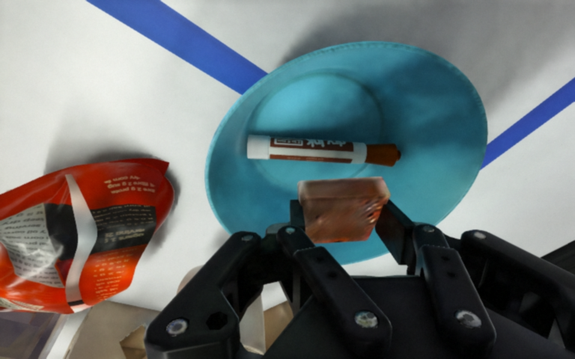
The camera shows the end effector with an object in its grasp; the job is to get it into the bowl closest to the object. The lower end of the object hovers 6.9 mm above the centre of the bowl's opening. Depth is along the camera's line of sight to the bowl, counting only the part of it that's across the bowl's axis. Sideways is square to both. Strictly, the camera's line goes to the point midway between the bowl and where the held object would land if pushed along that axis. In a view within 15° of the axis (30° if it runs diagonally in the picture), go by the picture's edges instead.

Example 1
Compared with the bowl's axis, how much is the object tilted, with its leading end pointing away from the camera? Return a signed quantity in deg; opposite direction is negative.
-1
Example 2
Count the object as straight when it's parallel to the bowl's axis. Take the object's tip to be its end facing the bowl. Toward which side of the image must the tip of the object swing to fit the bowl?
Left
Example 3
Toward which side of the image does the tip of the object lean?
Right
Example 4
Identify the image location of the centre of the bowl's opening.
(343, 189)
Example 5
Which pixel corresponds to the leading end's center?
(336, 203)
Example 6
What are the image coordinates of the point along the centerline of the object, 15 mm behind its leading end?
(341, 221)
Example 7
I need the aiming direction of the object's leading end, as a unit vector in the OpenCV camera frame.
[-0.05, -0.67, 0.74]
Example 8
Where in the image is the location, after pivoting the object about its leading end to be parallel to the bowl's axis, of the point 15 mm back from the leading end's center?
(341, 220)
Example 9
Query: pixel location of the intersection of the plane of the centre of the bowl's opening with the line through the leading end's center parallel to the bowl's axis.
(334, 195)
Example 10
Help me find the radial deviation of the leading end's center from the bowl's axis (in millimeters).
7.7 mm
